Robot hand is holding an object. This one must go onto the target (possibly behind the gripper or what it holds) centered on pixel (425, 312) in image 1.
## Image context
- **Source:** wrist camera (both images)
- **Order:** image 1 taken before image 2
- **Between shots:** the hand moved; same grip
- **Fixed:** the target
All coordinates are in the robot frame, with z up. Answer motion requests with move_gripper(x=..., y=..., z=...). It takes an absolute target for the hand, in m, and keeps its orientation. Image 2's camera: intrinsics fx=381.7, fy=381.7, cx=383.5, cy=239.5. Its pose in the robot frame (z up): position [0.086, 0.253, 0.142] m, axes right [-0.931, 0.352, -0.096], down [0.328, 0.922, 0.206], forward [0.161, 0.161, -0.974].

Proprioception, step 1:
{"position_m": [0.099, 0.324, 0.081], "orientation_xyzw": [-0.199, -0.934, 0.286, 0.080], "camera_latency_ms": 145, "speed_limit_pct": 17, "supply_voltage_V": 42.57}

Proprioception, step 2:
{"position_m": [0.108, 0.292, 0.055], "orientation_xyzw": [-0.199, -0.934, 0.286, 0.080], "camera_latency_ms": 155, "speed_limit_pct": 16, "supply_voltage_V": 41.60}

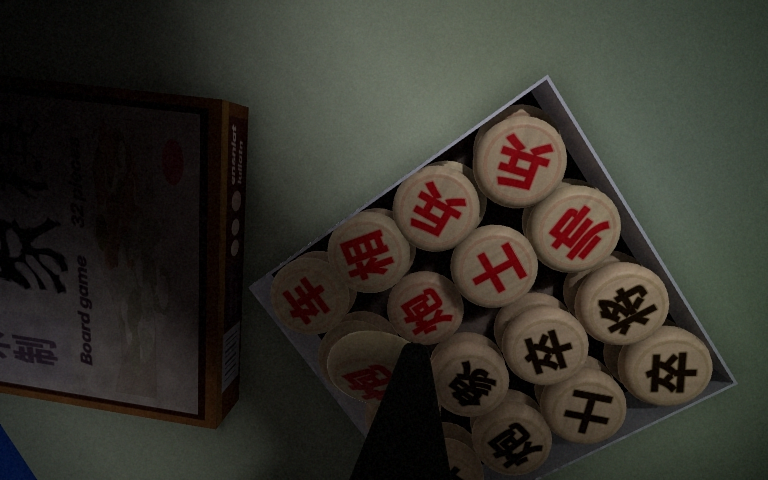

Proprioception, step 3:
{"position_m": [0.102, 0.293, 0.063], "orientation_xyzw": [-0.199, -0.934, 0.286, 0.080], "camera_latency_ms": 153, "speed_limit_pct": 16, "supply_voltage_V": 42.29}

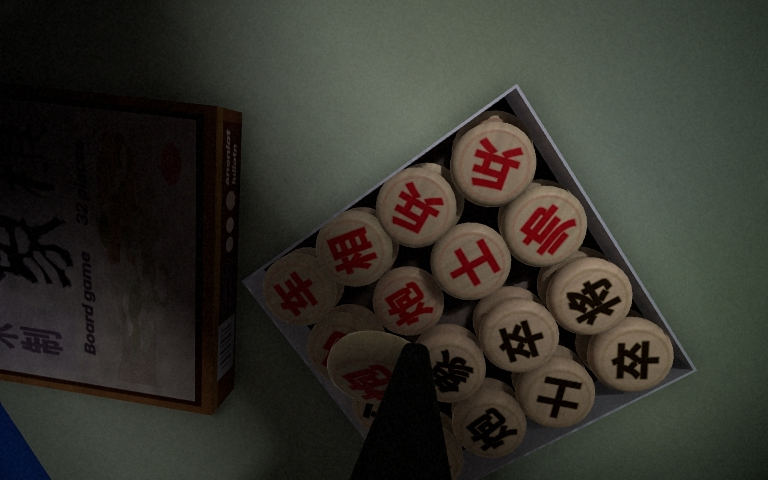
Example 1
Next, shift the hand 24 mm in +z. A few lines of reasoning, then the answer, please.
Now at [0.102, 0.293, 0.063]
Move by [0.000, 0.000, 0.024]
x: 0.102 + 0.000 = 0.102
y: 0.293 + 0.000 = 0.293
z: 0.063 + 0.024 = 0.087
=> move_gripper(x=0.102, y=0.293, z=0.087)
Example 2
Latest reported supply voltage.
42.29 V
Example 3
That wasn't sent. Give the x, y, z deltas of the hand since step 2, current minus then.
[-0.006, 0.001, 0.008]
